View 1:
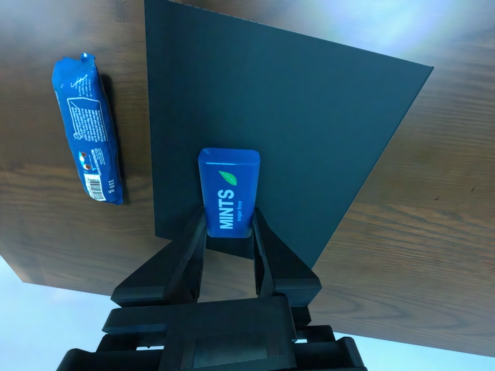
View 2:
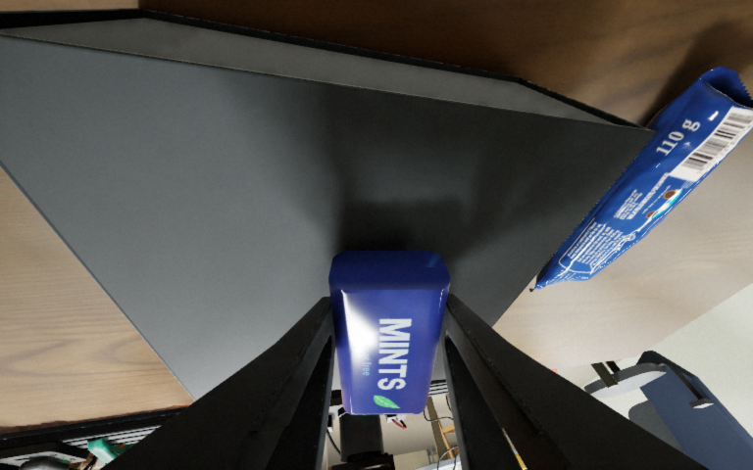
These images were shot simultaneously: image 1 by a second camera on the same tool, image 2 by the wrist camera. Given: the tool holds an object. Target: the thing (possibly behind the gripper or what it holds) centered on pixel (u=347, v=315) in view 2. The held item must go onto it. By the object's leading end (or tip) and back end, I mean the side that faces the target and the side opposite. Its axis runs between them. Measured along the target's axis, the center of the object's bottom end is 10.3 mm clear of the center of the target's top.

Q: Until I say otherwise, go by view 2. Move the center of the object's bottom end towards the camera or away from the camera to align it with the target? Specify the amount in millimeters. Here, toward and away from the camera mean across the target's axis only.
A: 8 mm away
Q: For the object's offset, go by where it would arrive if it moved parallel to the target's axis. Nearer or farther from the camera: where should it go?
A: farther
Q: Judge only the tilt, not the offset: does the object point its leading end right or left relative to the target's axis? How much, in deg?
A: 7 degrees right
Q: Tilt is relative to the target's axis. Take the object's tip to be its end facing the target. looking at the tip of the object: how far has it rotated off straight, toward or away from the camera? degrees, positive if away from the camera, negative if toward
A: +12°
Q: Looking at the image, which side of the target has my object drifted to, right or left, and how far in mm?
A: Right, 17 mm
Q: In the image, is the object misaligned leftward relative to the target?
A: No
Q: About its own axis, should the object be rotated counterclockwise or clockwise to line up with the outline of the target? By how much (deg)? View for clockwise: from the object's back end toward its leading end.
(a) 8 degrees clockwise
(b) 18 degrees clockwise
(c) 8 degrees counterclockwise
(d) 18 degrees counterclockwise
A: a
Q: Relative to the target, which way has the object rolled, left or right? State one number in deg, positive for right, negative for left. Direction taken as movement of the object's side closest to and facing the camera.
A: -8
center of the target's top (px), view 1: (252, 177)
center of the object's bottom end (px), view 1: (230, 189)
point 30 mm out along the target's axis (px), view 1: (248, 194)
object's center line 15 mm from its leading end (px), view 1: (229, 201)
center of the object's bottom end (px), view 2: (385, 320)
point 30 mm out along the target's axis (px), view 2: (351, 379)
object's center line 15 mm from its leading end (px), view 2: (386, 349)
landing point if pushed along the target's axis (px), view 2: (381, 300)
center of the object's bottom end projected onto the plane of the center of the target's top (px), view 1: (232, 184)
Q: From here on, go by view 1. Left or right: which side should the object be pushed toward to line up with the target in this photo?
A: right
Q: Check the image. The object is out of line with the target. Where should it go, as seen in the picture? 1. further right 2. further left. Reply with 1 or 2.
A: 1
